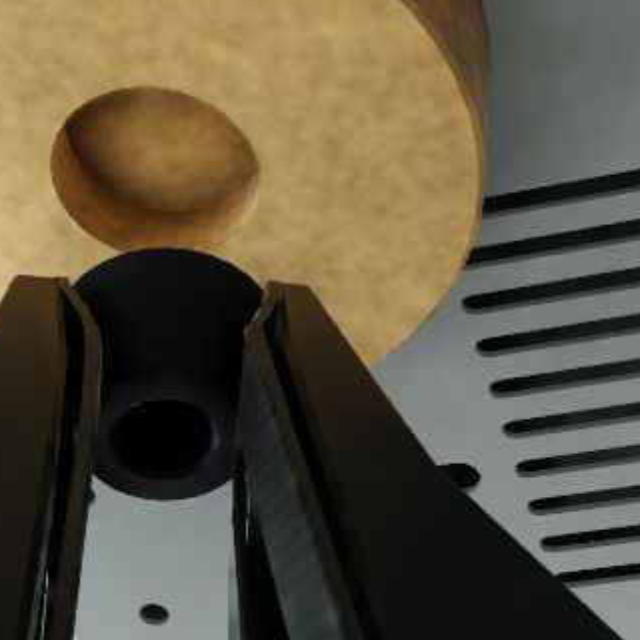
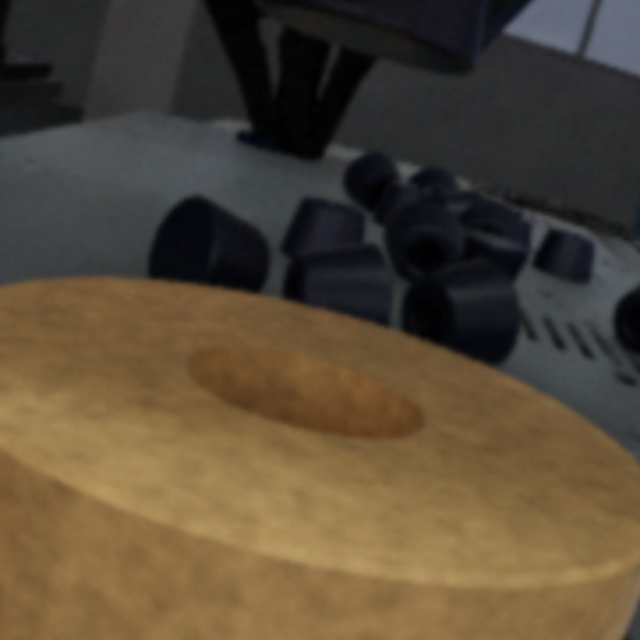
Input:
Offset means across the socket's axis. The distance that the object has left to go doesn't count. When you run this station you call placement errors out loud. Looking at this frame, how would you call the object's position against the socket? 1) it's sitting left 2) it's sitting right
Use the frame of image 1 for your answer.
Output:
2
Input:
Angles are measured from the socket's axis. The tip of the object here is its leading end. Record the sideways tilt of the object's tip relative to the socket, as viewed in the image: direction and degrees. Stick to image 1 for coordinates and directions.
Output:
Left, 7°
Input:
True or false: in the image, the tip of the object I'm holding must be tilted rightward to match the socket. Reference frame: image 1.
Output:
True
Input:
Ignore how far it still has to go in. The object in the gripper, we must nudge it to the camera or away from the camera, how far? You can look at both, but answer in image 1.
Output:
Away from the camera, 5.7 mm.
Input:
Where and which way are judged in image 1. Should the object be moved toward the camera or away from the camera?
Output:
away from the camera
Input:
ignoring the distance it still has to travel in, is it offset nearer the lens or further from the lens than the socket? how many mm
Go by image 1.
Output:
nearer the lens, 5.7 mm
